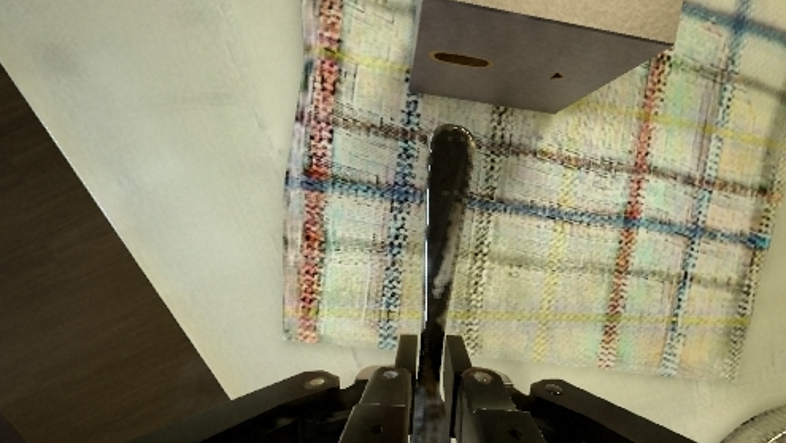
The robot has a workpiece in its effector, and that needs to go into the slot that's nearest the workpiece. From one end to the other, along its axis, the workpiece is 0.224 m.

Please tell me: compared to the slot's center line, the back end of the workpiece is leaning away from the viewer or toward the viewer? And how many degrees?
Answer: Toward, 1.1°
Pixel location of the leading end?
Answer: [454, 124]
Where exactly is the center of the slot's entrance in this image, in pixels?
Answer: [461, 60]
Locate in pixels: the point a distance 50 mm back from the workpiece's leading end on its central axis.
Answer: [441, 251]
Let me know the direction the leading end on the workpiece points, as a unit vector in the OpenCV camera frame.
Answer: [0.10, -0.99, -0.12]
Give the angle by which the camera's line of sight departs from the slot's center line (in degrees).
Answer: 64.8°
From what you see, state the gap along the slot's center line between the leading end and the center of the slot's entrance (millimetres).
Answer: 22.3 mm
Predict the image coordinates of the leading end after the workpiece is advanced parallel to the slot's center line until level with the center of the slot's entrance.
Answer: [460, 63]
